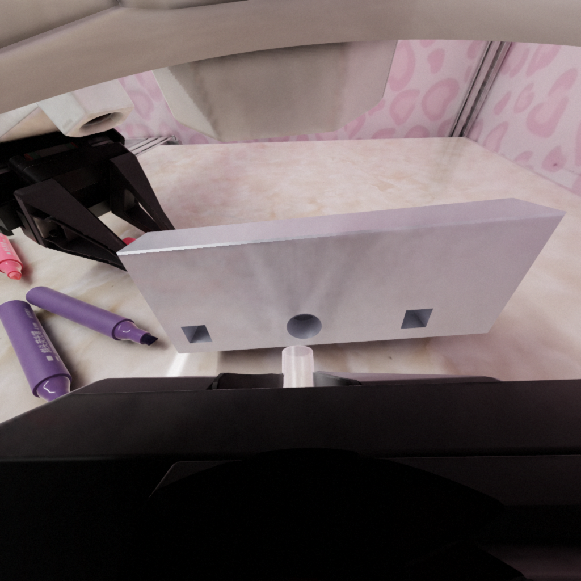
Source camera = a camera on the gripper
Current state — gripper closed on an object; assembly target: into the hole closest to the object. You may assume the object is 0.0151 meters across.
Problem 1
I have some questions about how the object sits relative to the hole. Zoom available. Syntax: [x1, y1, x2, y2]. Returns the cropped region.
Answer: [220, 280, 350, 410]
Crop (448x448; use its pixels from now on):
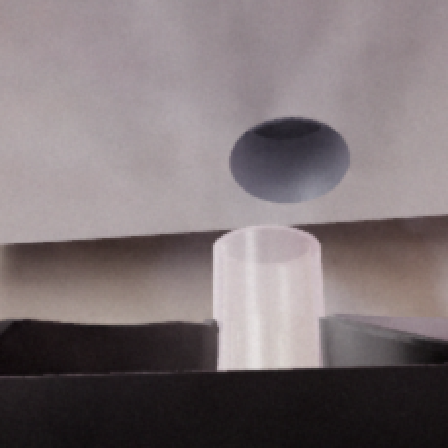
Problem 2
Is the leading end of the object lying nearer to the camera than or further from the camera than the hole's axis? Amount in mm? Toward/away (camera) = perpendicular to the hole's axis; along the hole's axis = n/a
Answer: further, 12 mm
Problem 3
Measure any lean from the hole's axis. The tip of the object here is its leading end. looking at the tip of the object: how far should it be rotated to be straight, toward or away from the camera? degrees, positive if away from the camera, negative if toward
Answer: +16°
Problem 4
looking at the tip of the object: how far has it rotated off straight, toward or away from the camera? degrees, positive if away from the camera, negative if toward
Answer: -16°
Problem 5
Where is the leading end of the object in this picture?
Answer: [266, 247]
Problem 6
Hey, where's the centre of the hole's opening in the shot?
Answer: [289, 162]
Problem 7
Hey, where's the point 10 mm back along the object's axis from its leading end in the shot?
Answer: [268, 318]
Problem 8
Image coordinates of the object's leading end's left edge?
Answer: [213, 248]
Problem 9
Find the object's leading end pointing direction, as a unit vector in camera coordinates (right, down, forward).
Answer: [-0.01, -0.78, 0.62]
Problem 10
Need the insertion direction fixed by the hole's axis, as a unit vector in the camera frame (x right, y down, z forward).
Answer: [-0.01, -0.58, 0.81]
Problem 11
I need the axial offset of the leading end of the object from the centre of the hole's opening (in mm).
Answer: 5 mm
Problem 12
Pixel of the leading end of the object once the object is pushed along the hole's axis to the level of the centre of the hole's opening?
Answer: [265, 219]
